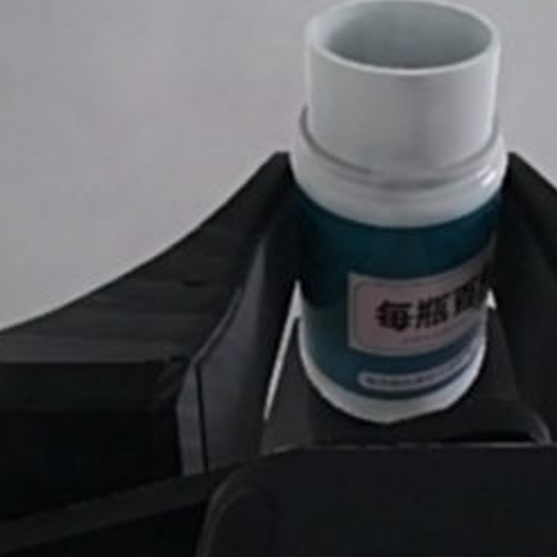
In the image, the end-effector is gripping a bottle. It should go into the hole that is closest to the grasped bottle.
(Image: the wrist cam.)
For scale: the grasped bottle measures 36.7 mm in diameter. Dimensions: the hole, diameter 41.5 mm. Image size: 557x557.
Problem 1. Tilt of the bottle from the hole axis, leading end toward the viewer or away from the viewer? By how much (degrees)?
6° toward
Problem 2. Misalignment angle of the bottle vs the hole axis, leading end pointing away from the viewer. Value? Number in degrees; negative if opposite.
-6
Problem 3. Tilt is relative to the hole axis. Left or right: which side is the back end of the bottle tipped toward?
Right
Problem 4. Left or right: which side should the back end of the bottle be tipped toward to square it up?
Left
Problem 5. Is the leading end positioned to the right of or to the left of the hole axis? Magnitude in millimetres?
0.4 mm left
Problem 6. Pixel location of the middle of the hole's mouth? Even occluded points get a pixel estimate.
[402, 390]
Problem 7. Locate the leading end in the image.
[392, 339]
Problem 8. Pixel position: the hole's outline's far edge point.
[389, 307]
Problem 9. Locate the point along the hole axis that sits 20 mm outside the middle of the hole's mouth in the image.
[393, 334]
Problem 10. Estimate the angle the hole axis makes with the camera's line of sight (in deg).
30
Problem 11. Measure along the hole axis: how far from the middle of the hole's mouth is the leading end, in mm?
18.8 mm
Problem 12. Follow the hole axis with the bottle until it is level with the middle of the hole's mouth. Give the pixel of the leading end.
[400, 391]
